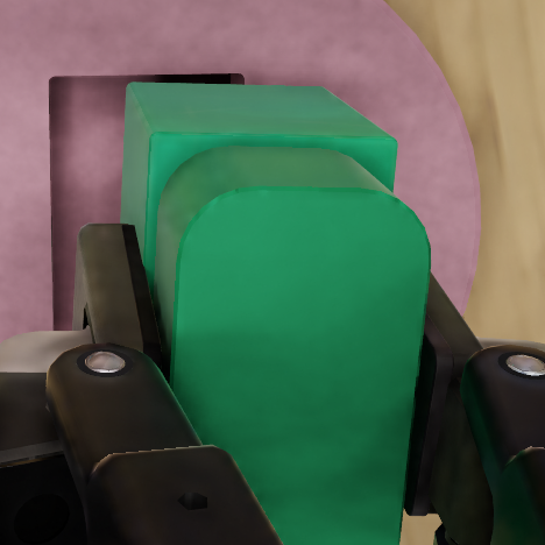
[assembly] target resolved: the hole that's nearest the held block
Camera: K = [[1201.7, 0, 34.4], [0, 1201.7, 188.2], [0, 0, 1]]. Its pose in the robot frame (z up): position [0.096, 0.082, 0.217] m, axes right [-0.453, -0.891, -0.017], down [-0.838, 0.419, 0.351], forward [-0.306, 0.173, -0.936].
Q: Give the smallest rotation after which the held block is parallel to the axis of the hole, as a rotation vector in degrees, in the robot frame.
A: [-4, -5, 0]
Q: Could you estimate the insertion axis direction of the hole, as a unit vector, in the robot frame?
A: [0.00, 0.00, -1.00]
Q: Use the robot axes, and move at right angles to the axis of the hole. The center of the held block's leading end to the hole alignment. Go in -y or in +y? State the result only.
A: +y
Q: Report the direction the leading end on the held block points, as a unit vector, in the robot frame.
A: [-0.08, 0.07, -0.99]
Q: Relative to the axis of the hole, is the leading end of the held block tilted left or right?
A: left
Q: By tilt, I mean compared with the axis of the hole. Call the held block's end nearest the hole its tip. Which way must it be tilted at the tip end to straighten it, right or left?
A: right
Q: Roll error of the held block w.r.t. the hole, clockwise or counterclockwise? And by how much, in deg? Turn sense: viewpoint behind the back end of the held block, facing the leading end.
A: clockwise, 3°
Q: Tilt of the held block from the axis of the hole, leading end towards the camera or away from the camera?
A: away
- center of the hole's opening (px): (144, 254)
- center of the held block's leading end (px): (214, 277)
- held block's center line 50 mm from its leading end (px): (275, 411)
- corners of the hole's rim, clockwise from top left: (48, 76), (244, 73), (230, 415), (54, 416)
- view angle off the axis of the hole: 24°
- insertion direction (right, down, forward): [0.02, -0.35, 0.94]
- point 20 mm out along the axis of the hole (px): (153, 306)
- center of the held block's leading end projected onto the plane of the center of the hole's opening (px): (205, 246)
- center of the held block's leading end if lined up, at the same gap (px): (149, 285)
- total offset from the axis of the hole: 10 mm
